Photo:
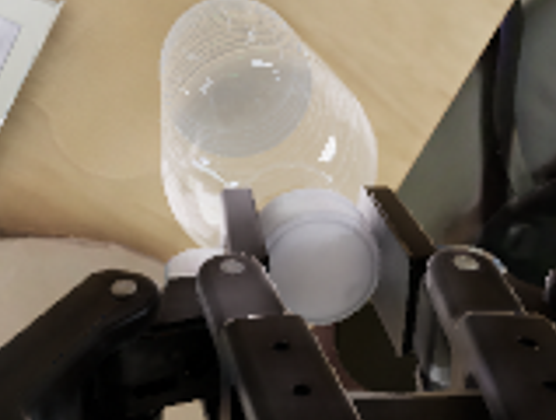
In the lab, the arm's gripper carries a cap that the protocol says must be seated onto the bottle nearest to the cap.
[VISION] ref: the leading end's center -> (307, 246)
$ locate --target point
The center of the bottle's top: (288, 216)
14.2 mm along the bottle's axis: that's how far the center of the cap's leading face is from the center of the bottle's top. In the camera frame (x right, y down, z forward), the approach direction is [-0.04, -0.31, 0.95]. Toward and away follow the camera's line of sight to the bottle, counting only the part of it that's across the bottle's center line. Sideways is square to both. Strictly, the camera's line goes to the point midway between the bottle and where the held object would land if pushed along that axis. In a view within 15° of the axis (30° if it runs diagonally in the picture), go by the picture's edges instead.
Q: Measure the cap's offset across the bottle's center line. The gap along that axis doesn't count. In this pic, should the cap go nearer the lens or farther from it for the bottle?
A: Nearer
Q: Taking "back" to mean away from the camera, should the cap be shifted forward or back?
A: forward
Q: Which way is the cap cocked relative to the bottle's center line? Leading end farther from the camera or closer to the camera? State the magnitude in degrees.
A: farther, 1 degree
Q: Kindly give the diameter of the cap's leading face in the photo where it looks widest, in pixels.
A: 127 px
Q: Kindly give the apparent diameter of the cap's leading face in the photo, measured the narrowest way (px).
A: 113 px
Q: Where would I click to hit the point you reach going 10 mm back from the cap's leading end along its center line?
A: (315, 267)
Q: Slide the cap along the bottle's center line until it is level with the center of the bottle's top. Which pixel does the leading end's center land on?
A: (296, 220)
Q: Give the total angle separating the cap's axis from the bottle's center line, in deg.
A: 1 degree
